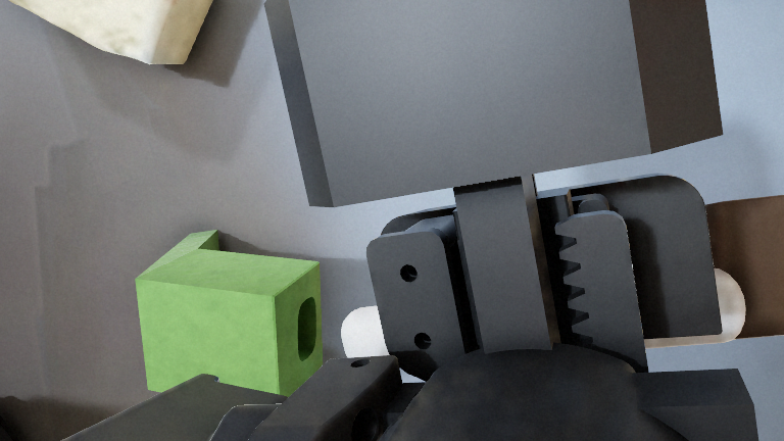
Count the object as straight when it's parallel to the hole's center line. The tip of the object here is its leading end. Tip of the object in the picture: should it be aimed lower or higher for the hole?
higher

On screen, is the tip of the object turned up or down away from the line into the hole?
down

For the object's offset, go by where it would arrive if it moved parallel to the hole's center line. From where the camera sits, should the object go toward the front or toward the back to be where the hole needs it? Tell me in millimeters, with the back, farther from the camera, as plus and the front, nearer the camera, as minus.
-6.8 mm

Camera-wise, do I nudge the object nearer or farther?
nearer

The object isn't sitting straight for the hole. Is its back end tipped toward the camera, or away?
Toward

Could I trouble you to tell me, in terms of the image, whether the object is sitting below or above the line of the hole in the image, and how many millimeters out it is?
Below, 2.0 mm
